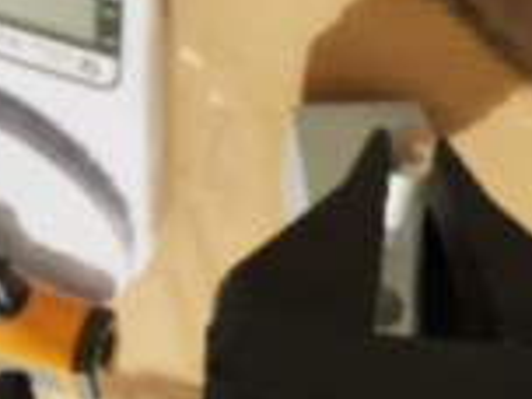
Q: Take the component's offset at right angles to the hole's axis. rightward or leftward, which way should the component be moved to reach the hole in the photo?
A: rightward
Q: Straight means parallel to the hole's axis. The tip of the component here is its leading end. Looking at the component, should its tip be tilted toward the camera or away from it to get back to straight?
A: toward
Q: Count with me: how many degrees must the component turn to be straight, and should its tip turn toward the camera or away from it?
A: 13 degrees, toward the camera.
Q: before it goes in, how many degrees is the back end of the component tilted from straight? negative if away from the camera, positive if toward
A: +13°
